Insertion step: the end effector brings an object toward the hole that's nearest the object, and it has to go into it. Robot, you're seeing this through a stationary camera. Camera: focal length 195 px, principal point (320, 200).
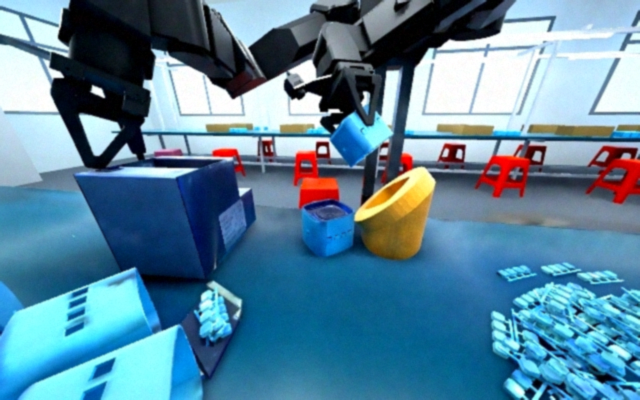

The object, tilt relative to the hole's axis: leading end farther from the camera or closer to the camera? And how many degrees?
Closer, 2 degrees
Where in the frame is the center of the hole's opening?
(385, 193)
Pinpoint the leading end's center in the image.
(371, 151)
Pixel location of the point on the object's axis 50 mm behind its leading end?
(353, 129)
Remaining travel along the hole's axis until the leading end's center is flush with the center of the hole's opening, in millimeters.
73 mm
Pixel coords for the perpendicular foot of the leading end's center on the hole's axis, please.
(359, 161)
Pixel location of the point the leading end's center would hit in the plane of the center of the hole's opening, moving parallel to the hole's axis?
(397, 183)
